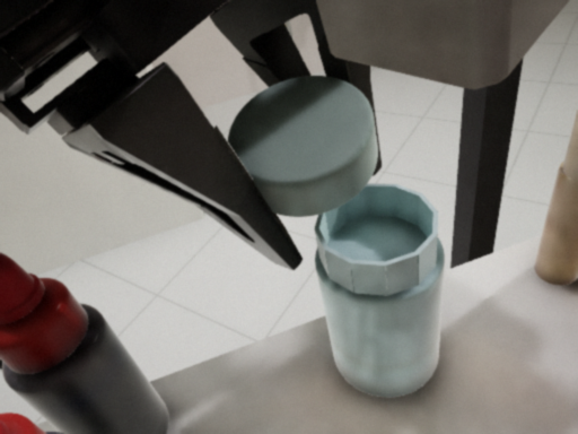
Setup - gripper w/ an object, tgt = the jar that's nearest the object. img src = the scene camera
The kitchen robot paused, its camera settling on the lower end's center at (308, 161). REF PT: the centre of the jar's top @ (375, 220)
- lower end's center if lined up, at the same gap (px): (372, 183)
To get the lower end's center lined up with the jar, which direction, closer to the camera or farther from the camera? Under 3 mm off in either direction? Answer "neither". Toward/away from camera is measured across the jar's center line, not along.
closer
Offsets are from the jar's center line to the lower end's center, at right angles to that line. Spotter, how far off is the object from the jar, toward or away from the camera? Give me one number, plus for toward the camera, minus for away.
-15.4 mm
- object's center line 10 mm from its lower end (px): (301, 139)
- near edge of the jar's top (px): (384, 264)
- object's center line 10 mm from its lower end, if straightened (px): (303, 133)
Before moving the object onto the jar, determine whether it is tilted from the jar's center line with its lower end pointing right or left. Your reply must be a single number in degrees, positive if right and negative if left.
+4
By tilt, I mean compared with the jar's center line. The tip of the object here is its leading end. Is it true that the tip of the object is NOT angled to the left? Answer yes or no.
yes
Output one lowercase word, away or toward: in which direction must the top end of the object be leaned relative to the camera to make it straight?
away
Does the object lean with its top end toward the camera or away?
toward
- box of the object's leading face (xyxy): [243, 111, 378, 219]
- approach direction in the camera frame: [0.17, 0.75, 0.64]
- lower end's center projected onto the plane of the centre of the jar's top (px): (314, 195)
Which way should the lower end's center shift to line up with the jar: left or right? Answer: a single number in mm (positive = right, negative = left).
+17.5
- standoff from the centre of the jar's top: 13.5 mm
